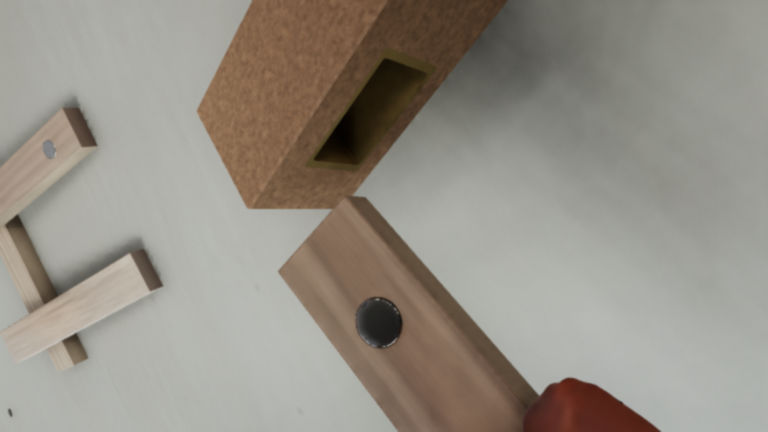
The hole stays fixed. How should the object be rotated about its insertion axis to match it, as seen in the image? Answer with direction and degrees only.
counterclockwise 13 degrees
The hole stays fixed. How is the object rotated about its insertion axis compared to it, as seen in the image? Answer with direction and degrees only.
clockwise 13 degrees
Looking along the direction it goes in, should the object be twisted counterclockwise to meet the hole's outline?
Yes.
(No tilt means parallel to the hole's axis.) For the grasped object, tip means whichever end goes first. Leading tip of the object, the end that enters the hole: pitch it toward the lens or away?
Away
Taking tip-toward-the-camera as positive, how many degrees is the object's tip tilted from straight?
8 degrees
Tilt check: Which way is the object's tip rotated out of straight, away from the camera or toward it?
The tip is rotated 8° toward the camera.
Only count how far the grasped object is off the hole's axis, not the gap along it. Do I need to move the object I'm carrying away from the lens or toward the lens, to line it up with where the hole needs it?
I need to move it toward the lens.
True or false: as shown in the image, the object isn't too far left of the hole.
False
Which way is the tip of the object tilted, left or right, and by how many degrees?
Left, 7 degrees
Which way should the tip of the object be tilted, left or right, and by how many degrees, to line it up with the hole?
Right, 7 degrees
